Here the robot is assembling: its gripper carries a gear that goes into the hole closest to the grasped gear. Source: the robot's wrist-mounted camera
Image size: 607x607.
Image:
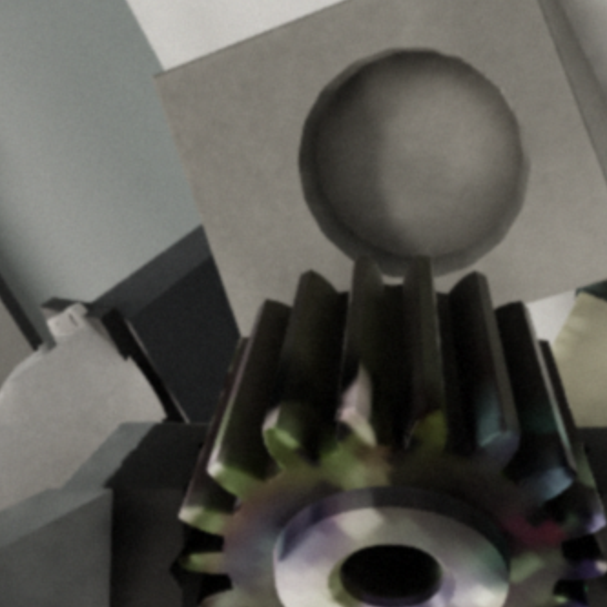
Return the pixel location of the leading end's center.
x=393, y=384
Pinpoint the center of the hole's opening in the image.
x=410, y=163
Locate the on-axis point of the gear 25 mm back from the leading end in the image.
x=391, y=566
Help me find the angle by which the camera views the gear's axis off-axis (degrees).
48.6°
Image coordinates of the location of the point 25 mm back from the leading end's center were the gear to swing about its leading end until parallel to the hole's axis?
x=365, y=501
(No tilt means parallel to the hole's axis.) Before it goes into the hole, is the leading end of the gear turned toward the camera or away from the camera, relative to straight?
toward
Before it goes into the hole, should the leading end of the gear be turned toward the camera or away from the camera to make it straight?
away
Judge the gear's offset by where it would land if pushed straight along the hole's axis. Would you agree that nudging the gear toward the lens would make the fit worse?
No
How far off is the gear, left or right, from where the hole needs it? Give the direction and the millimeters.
11 mm right
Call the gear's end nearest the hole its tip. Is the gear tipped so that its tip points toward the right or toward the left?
Its tip points toward the left.
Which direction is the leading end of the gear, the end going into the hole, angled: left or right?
left
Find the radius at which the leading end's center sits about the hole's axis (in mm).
29 mm
